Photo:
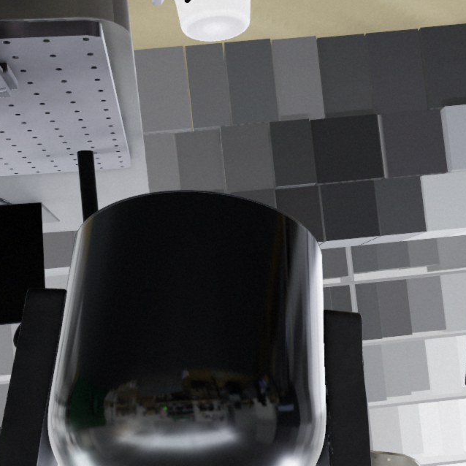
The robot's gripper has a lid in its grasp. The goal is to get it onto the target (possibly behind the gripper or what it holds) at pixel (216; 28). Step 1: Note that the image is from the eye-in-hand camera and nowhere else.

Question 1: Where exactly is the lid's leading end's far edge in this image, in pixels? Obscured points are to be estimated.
[200, 313]
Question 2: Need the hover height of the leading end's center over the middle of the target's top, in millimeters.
50
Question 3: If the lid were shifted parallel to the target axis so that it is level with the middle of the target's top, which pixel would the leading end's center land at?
[176, 36]
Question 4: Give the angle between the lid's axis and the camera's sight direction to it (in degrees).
60.7
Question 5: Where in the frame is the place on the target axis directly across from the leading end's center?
[239, 256]
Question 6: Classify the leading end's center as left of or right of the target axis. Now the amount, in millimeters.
9 mm left
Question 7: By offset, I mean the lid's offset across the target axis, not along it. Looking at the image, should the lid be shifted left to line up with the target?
No
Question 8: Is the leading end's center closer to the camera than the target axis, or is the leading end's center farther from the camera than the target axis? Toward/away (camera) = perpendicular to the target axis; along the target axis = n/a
Farther
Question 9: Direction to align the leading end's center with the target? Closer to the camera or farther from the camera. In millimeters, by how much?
2 mm closer
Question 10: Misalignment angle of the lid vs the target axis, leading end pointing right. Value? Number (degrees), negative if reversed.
7.3
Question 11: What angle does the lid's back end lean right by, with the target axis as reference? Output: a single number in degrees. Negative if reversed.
-7.3
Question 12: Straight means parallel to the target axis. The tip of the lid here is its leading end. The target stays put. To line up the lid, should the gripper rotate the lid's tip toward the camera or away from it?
Rotate the tip 25.8° toward the camera.
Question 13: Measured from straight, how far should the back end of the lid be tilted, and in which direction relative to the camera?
25.8°, away from the camera
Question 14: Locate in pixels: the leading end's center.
[198, 261]
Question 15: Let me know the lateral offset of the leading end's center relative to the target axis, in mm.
9
